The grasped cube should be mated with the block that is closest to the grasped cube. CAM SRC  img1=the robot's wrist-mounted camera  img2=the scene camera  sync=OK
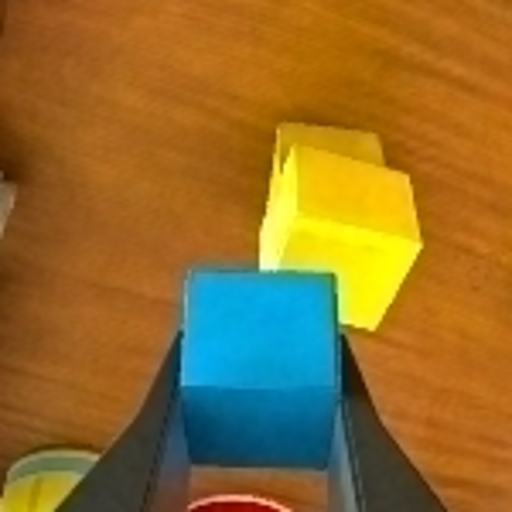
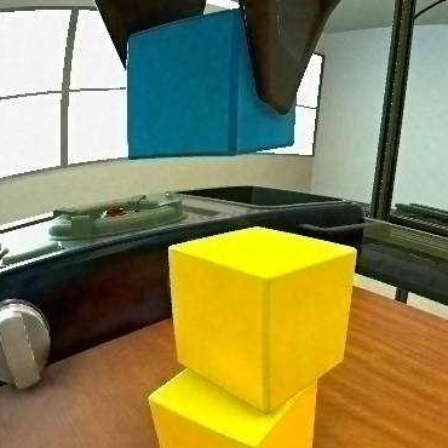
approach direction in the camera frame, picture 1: [0.09, -0.72, 0.69]
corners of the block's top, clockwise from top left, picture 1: (294, 211), (424, 245), (377, 333), (256, 304)
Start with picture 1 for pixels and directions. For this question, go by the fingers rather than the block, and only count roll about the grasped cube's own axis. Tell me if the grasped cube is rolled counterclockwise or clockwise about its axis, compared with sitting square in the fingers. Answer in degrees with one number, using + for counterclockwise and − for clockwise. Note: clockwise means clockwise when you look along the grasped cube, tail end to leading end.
-1
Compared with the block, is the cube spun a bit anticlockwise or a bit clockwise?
anticlockwise
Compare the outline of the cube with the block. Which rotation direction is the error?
Counterclockwise
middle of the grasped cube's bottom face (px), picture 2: (213, 150)
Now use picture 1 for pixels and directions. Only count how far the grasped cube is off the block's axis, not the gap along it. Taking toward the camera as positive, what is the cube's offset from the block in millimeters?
6.8 mm
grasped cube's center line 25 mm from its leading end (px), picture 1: (258, 413)
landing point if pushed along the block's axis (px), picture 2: (211, 231)
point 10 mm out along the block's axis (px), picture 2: (264, 197)
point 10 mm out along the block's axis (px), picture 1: (340, 305)
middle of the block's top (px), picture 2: (262, 244)
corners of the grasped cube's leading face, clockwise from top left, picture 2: (125, 161), (199, 145), (295, 146), (233, 157)
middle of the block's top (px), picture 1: (338, 275)
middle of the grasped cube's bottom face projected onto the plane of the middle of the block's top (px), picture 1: (264, 253)
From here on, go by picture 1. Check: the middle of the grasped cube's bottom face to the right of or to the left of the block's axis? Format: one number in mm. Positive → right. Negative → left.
-17.0
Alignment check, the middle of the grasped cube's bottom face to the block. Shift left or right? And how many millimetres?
right, 17.0 mm
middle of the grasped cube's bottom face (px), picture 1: (261, 314)
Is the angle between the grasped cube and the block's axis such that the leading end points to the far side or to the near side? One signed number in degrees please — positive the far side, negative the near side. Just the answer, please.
-6
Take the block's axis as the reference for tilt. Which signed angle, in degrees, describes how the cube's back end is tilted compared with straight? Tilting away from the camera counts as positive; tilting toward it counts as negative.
+6°
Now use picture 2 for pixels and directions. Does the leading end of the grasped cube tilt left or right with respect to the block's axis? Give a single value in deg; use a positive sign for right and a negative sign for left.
3
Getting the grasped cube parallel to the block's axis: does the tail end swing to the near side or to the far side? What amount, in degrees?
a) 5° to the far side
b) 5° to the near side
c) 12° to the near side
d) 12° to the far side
a
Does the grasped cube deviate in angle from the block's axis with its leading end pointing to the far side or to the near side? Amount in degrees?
far side, 5°
